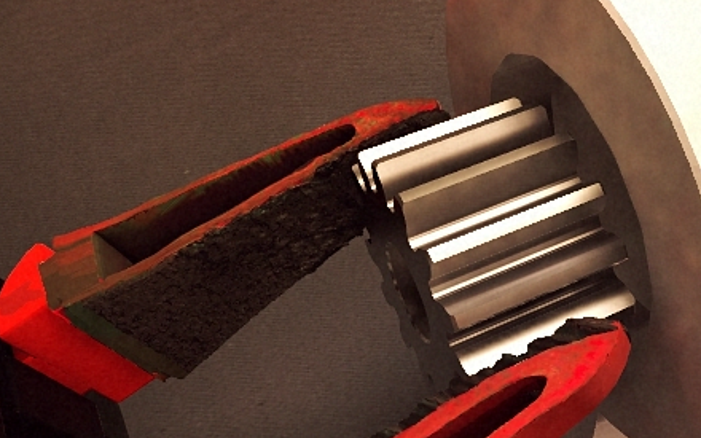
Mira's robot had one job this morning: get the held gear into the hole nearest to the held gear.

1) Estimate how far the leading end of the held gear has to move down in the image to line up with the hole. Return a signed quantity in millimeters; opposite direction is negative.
-3.1

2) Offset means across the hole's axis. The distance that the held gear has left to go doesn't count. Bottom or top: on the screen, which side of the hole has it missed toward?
bottom

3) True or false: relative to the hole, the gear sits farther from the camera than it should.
True

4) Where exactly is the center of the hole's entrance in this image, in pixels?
x=561, y=208

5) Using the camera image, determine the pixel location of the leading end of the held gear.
x=559, y=231

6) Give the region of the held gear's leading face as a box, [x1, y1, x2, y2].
[496, 98, 637, 358]

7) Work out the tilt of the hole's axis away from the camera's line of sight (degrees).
69°

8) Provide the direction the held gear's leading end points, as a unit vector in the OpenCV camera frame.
[0.89, -0.37, 0.26]

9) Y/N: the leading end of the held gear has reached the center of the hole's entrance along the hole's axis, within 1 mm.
yes

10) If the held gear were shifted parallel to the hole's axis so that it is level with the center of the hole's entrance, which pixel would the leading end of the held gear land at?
x=564, y=229
